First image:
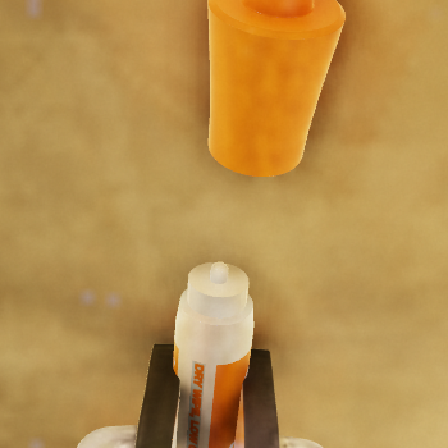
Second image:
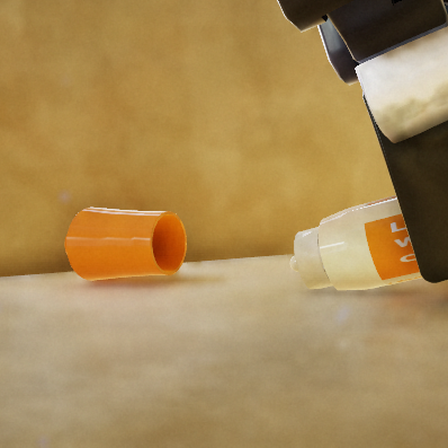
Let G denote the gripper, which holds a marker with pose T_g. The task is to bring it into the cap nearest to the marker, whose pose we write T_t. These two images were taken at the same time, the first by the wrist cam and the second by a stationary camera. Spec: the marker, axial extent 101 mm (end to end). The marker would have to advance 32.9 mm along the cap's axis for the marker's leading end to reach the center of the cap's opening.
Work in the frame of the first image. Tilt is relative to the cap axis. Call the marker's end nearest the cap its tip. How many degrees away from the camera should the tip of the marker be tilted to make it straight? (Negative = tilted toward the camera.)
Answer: -13°
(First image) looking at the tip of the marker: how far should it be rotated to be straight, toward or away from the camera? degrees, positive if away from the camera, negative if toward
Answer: -13°
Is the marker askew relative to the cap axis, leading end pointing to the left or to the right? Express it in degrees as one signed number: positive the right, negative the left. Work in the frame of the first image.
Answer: -2
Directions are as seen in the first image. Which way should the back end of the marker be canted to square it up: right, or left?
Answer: It should be canted left.
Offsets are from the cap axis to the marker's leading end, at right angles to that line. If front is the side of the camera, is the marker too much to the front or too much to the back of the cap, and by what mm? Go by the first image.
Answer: Too much to the back, 4.4 mm.
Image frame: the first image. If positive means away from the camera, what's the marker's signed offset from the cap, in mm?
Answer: +4.4 mm
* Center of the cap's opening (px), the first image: (255, 146)
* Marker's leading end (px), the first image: (220, 263)
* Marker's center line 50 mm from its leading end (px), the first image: (204, 431)
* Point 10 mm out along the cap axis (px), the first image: (248, 194)
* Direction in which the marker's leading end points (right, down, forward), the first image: [0.08, -0.85, -0.52]
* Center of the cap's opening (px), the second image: (169, 243)
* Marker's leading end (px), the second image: (290, 264)
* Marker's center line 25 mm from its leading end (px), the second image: (402, 237)
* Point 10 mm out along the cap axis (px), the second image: (205, 242)
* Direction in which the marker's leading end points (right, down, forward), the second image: [-0.90, 0.25, 0.37]
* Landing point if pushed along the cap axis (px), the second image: (162, 263)
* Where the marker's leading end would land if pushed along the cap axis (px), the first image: (236, 128)
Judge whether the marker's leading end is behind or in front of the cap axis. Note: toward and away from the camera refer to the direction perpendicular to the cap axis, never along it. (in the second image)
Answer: In front
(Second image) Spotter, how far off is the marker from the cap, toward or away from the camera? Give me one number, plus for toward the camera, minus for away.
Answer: +2.7 mm
